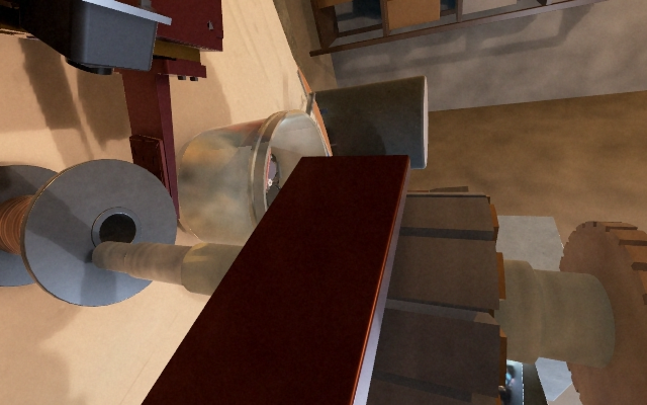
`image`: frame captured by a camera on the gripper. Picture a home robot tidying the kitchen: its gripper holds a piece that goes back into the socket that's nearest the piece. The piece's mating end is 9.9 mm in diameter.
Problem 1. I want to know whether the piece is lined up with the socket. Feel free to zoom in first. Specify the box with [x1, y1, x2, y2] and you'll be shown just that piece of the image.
[0, 150, 150, 300]
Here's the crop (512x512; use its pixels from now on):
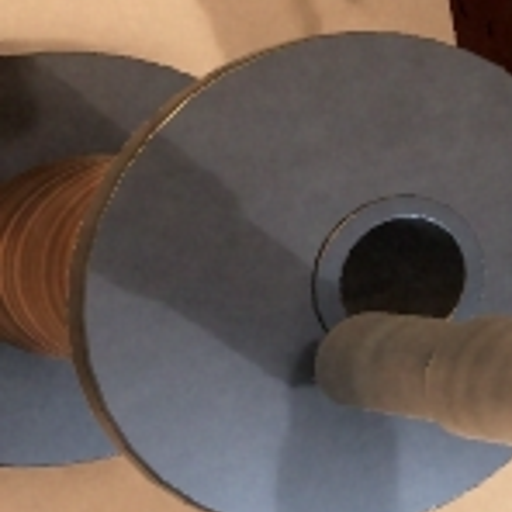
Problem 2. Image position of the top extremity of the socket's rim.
(420, 218)
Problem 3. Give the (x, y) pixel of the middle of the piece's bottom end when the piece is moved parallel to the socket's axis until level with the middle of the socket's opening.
(343, 356)
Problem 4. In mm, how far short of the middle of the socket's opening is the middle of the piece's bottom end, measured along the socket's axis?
2.9 mm
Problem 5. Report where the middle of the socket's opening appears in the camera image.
(406, 278)
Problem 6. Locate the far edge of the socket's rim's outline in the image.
(464, 286)
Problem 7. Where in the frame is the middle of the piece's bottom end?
(360, 358)
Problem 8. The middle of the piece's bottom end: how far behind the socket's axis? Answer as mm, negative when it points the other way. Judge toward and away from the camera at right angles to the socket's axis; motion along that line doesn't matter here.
-4.8
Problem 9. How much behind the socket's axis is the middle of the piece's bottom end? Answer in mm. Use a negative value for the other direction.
-4.8
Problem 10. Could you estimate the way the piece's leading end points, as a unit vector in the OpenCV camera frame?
[-0.92, -0.02, 0.38]
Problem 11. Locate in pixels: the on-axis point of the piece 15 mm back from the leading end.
(457, 371)
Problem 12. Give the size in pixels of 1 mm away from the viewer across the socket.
8.9
